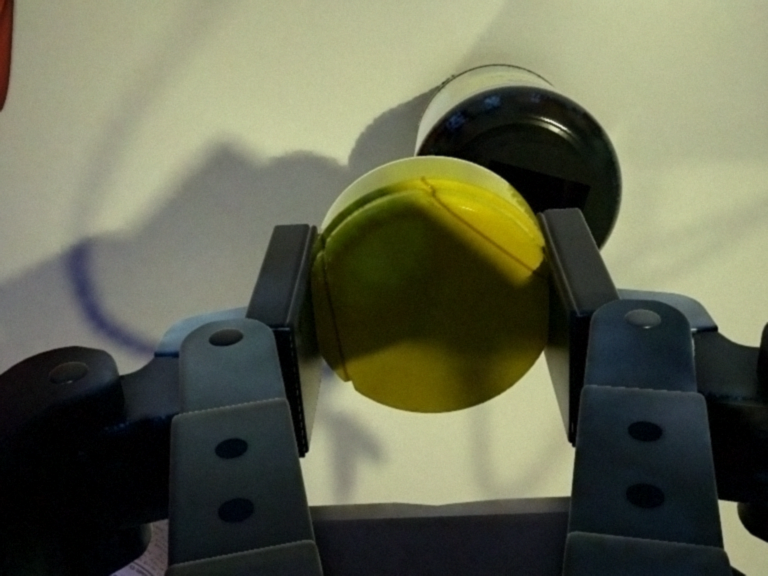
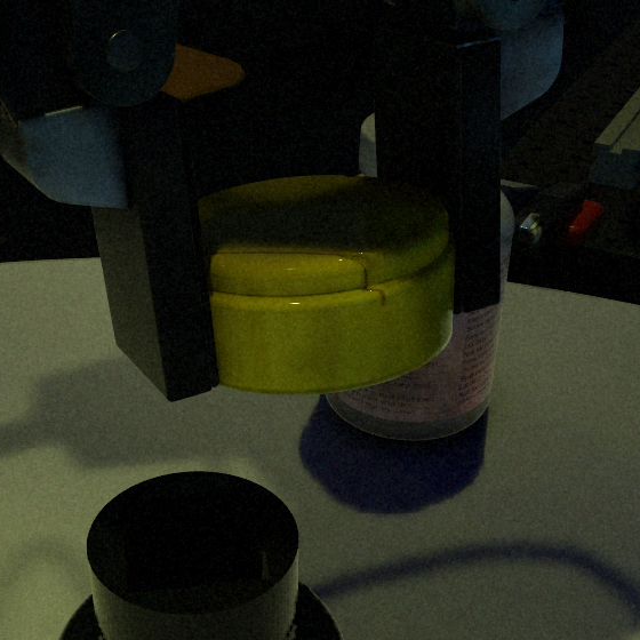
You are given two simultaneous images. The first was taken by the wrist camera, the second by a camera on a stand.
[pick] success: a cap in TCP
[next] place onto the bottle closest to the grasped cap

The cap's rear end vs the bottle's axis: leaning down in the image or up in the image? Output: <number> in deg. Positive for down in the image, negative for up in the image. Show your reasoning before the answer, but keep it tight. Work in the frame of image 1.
Leading end at [429, 266]
10 mm back along its center line: [430, 292]
If it were straight, that would be at [429, 283]
The difference has a component of 9.6 px down in the image
At about 5.88 px/mm, that's 9.6 / 5.88 = 1.6 mm
Its rear end leans asin(1.6 / 10) = 9° that way, so its leading end points up in the image
Answer: 9
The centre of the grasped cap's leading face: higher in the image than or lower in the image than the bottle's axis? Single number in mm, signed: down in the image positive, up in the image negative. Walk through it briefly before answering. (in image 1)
Leading end at [429, 266], bottle at [525, 222]
Gap along the axis ≈ 32.2 mm
Pushed straight on, it lands at [431, 222]
Its miss has a component of 1.4 px down in the image
Scale that way ≈ 4.75 px/mm
Offset = 1.4 / 4.75 = 0.3 mm
Answer: 0.3
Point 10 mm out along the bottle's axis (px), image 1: [530, 234]
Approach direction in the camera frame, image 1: [0.06, -0.30, 0.95]
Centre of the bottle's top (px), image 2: [192, 537]
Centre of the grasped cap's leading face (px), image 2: [310, 331]
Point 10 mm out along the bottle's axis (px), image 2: [189, 487]
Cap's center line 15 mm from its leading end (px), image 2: [303, 229]
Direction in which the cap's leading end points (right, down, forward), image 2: [0.08, 0.87, 0.48]
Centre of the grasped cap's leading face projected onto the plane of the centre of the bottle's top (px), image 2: [306, 504]
